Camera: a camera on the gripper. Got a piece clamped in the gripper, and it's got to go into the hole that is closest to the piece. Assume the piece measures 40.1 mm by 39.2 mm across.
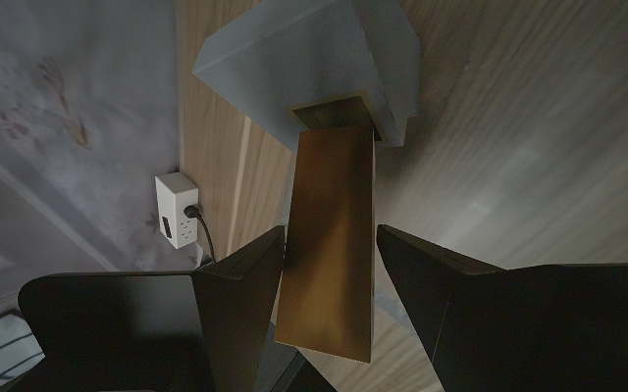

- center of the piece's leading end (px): [340, 145]
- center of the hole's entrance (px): [338, 126]
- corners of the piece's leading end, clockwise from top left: [299, 130], [373, 123], [375, 158], [318, 161]
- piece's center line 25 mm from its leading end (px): [338, 183]
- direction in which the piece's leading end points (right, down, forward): [0.09, -0.96, 0.28]
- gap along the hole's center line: 7.7 mm
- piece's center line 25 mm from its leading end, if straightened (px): [332, 183]
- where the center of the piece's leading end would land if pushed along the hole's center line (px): [343, 135]
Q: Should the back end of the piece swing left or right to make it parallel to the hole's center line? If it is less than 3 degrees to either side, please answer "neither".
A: left
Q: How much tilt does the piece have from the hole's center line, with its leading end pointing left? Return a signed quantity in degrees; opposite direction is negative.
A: 8
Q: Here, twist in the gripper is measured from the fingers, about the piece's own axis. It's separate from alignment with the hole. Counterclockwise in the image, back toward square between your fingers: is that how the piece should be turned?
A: No
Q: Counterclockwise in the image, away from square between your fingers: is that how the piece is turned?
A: Yes
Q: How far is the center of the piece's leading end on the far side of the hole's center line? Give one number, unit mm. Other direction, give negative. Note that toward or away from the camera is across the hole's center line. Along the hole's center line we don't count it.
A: 8.9
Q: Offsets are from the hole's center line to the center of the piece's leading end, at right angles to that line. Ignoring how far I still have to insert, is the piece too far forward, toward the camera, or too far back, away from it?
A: It's too far back.
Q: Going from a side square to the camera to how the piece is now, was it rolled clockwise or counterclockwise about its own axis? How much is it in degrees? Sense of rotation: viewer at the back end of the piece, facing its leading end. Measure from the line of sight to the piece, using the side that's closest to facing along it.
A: 12 degrees counterclockwise
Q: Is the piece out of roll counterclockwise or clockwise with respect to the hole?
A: clockwise
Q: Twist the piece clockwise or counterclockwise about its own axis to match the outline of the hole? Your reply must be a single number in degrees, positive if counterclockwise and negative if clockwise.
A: 14
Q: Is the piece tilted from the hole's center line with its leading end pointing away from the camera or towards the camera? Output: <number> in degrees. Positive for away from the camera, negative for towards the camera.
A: 3
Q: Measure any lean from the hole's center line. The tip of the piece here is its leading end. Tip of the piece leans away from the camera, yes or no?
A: Yes
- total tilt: 8 degrees
